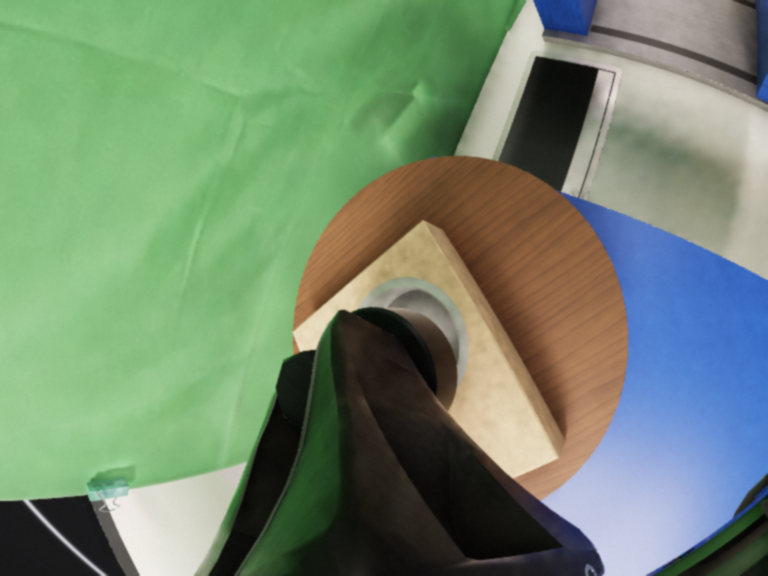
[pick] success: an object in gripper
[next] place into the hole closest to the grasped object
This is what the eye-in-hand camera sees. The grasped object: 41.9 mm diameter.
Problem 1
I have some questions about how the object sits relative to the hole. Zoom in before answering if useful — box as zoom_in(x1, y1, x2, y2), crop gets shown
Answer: zoom_in(220, 190, 540, 510)
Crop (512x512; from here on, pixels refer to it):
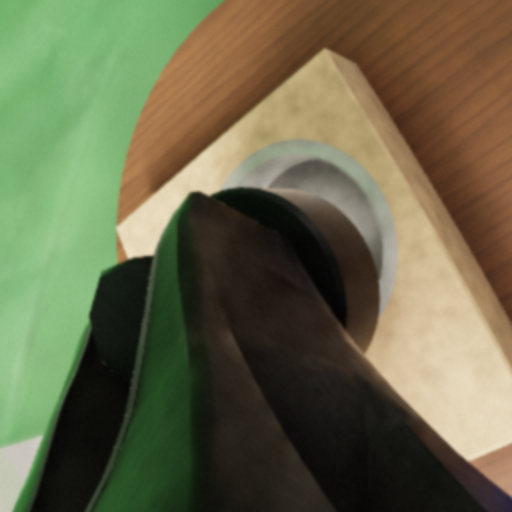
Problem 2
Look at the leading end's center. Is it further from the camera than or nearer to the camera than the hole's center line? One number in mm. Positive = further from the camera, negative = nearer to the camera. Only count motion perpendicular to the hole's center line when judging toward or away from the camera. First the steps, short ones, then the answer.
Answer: Leading end at (286, 292), hole at (292, 250)
Gap along the axis ≈ 11.8 mm
Pushed straight in, it lands at (314, 285)
Its miss has a component of 15.5 px nearer to the camera
Scale that way ≈ 3.87 px/mm
Offset = 15.5 / 3.87 = 4.0 mm
Answer: -4.0
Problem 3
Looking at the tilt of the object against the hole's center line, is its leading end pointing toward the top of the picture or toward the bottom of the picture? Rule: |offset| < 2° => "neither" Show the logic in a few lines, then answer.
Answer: Leading end at (286, 292)
30 mm back along its center line: (187, 314)
If it were straight, that would be at (187, 313)
The difference has a component of 1.8 px toward the bottom of the picture
At about 6.13 px/mm, that's 1.8 / 6.13 = 0.3 mm
Its tail end leans asin(0.3 / 30) = 1° that way, so its leading end points toward the top of the picture
Answer: neither
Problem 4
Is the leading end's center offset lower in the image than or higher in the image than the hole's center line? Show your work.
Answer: Leading end at (286, 292), hole at (292, 250)
Gap along the axis ≈ 11.8 mm
Pushed straight in, it lands at (314, 285)
Its miss has a component of 37.9 px toward the bottom of the picture
Scale that way ≈ 4.48 px/mm
Offset = 37.9 / 4.48 = 8.5 mm
Answer: Lower
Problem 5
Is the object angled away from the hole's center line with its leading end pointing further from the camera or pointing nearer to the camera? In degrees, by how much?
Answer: 0°
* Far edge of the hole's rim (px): (218, 264)
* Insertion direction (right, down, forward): [0.56, 0.07, 0.82]
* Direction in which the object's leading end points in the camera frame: [0.56, 0.06, 0.82]
